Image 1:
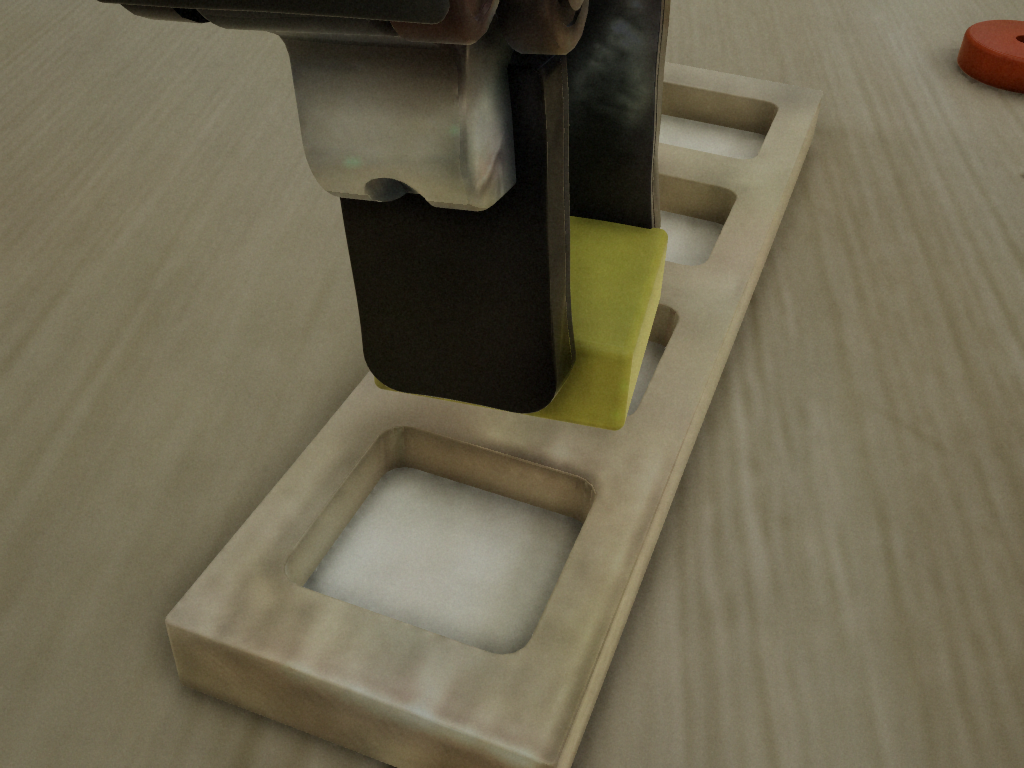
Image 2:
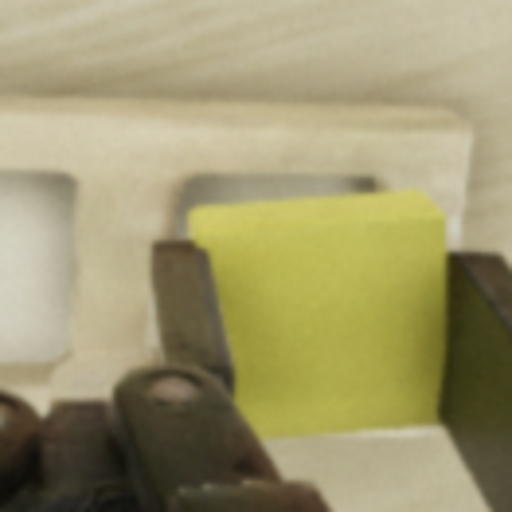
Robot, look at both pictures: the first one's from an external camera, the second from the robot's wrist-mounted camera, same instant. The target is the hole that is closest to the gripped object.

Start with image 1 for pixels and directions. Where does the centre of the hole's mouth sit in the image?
[447, 526]
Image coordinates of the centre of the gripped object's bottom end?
[526, 342]
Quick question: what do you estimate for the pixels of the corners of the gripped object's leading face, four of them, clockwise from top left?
[451, 268], [660, 300], [622, 436], [371, 391]
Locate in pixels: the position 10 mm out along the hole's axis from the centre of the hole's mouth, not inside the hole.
[447, 476]
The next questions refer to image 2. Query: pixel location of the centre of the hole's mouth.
[280, 282]
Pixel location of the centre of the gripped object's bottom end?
[309, 300]
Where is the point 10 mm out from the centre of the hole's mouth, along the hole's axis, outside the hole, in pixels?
[295, 303]
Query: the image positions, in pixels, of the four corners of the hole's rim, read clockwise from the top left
[179, 172], [396, 176], [375, 386], [165, 386]
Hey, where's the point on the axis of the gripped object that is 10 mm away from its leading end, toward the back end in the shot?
[324, 329]
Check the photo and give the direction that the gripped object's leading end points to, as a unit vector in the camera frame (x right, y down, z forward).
[-0.03, -0.25, 0.97]
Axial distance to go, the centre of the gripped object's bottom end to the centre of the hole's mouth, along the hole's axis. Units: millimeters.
32 mm
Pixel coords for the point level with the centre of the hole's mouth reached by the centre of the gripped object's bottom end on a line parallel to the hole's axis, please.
[255, 229]
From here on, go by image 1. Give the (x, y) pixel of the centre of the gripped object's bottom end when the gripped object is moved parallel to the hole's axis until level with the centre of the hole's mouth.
[516, 522]
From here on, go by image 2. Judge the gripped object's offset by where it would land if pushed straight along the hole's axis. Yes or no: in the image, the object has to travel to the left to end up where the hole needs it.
No
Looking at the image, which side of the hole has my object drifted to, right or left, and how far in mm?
Left, 4 mm
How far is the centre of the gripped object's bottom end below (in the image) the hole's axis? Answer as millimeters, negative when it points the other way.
-9
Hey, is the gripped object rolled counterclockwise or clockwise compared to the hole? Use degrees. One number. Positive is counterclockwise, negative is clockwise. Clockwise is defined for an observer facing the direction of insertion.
7
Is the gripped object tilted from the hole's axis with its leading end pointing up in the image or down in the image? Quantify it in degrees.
Up, 2 degrees
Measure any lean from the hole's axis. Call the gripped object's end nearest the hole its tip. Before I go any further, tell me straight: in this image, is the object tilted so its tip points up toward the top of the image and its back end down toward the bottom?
Yes
